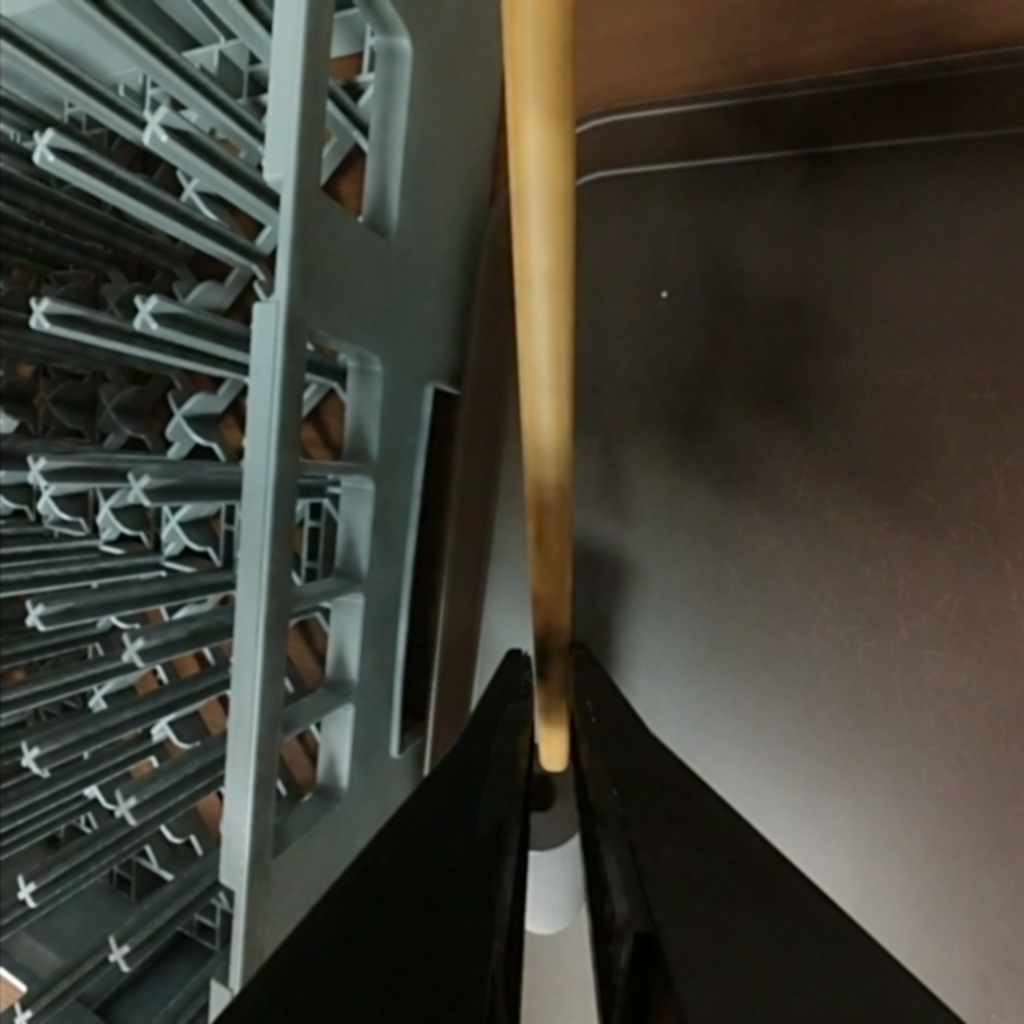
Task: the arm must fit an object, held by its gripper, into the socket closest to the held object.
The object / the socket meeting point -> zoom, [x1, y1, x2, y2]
[460, 680, 640, 860]
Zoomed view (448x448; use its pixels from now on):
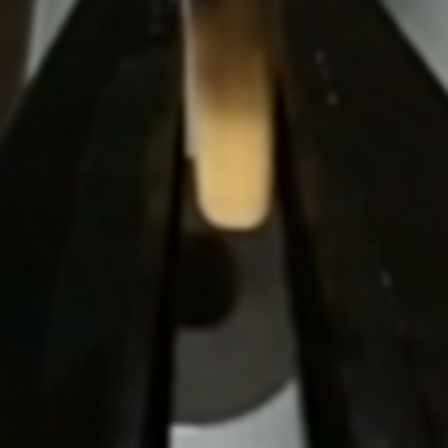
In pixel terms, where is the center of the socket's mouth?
(191, 279)
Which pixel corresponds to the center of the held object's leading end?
(234, 196)
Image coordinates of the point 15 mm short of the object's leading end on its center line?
(232, 105)
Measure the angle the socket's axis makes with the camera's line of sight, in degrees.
27
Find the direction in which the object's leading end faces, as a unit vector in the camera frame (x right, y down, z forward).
[0.06, 0.84, 0.54]
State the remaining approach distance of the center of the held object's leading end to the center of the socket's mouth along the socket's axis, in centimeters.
1.06 cm
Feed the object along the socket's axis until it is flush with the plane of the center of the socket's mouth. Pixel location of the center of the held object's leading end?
(236, 253)
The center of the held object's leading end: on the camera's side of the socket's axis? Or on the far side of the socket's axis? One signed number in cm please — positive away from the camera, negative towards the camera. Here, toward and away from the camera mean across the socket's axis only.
+0.24
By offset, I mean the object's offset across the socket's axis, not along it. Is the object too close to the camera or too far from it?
Too far
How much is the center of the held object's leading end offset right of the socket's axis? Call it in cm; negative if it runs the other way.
+0.49
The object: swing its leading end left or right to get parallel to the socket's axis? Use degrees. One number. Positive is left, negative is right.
0
